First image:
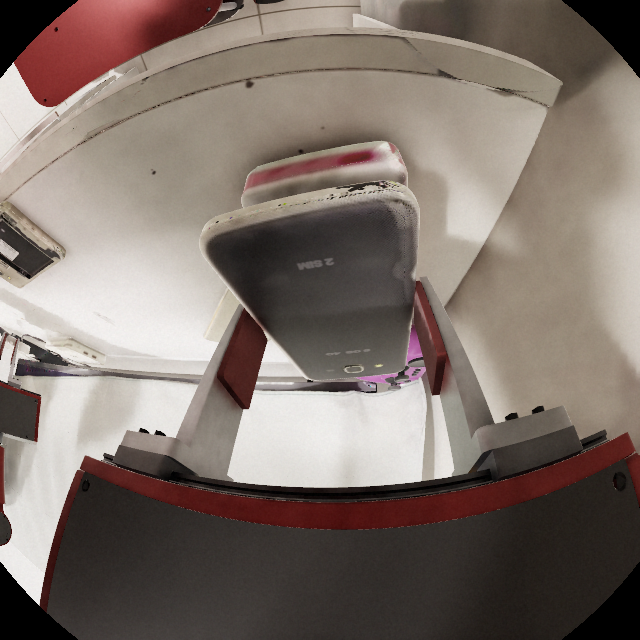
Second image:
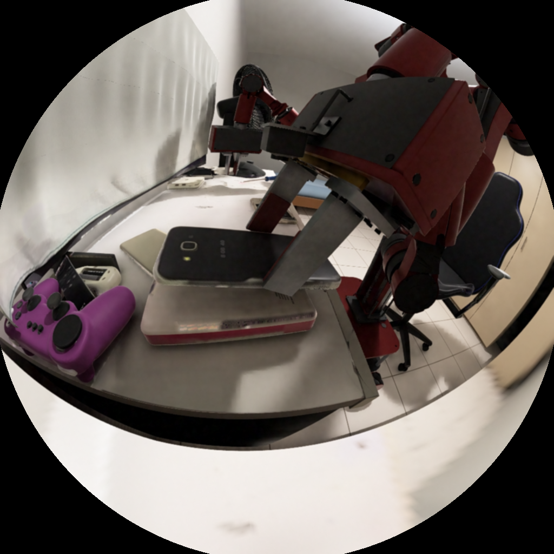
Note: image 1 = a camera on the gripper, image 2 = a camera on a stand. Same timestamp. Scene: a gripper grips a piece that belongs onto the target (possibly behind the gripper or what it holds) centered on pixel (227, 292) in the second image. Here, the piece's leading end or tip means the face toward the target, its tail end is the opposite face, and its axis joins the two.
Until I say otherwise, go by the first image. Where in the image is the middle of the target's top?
x=348, y=281

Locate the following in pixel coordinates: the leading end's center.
x=337, y=316

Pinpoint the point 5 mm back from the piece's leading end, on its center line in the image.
x=337, y=325

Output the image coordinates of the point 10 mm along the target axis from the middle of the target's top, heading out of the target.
x=349, y=296

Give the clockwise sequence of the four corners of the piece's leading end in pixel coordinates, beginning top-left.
x=192, y=221, x=415, y=174, x=404, y=362, x=306, y=371

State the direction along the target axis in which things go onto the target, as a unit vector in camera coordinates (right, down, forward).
[0.00, -0.91, 0.41]

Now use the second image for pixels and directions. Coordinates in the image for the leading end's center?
x=250, y=258

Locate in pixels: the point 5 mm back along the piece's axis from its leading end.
x=251, y=253

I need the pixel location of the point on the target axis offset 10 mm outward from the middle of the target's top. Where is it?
x=227, y=283

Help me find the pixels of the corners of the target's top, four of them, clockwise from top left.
x=155, y=273, x=292, y=266, x=316, y=311, x=141, y=326

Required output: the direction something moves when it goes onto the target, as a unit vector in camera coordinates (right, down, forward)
[-0.15, 0.78, 0.61]

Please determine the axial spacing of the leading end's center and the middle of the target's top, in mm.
32.0 mm

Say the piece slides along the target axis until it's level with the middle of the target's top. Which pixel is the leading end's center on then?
x=248, y=287

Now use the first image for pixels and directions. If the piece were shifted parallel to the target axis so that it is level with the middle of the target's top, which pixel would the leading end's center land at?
x=335, y=264

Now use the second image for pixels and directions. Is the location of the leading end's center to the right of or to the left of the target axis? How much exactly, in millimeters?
right, 18.9 mm

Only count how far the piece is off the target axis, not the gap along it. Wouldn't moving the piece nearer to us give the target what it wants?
Yes

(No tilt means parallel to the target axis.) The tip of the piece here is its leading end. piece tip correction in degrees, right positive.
6

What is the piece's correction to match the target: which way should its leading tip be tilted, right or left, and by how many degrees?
Right, 6 degrees

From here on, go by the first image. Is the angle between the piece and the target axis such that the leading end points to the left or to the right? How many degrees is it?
left, 1°
